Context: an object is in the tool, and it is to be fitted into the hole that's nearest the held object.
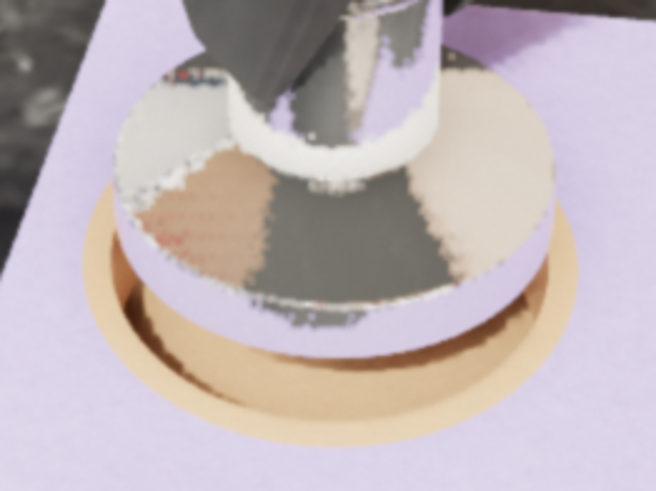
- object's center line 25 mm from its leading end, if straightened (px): [334, 50]
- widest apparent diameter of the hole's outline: 438 px
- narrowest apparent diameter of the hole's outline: 314 px
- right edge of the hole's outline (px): [548, 253]
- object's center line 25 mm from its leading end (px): [333, 43]
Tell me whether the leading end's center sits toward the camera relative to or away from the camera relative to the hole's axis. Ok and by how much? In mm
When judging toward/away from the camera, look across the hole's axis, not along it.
away, 1.5 mm
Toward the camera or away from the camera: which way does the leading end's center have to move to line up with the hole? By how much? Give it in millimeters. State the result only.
toward, 1.5 mm
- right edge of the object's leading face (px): [552, 204]
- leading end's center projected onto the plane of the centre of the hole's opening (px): [331, 240]
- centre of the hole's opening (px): [327, 247]
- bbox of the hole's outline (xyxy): [110, 105, 548, 421]
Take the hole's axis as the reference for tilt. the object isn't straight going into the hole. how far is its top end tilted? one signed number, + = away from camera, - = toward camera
+3.1°
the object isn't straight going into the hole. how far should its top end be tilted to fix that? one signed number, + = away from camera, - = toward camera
-3.1°
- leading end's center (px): [332, 199]
